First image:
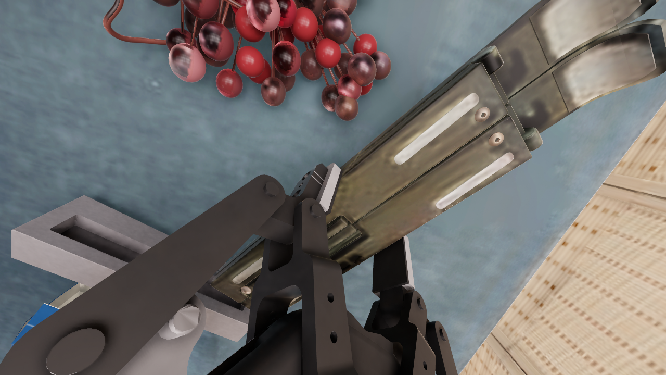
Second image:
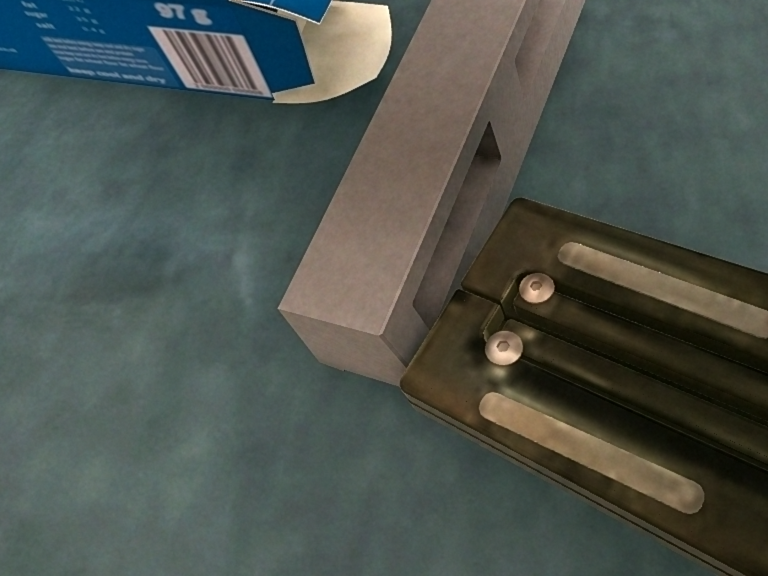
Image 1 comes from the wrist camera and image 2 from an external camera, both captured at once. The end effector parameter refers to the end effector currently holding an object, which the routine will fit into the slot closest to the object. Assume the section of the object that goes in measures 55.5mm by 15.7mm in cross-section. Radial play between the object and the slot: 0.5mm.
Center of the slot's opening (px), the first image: (214, 287)
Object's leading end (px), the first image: (243, 294)
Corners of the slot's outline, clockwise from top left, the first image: (186, 263), (250, 292), (242, 311), (172, 281)
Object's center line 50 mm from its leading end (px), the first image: (285, 265)
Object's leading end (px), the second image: (464, 300)
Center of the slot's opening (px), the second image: (461, 224)
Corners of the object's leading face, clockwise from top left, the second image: (514, 192), (523, 228), (413, 409), (393, 386)
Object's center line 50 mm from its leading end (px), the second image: (674, 389)
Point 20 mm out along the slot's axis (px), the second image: (535, 236)
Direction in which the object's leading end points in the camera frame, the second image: [-0.79, -0.35, 0.51]
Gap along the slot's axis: 9.6 mm
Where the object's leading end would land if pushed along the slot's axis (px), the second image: (429, 292)
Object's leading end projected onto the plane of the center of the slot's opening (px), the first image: (238, 300)

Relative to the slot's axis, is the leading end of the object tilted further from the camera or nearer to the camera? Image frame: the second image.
Further

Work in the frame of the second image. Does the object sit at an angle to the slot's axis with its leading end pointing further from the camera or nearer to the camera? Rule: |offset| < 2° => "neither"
Further

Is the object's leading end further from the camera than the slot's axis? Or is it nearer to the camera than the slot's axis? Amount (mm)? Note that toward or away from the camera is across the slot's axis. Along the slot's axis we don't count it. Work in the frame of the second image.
Nearer, 11.5 mm

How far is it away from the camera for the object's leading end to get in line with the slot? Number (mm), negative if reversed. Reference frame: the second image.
+11.5

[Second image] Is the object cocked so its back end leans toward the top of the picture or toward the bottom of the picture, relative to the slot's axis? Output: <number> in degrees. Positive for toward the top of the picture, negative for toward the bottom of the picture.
-9

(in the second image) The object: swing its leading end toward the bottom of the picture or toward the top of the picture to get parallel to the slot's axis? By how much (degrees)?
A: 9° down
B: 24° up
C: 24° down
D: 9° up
A
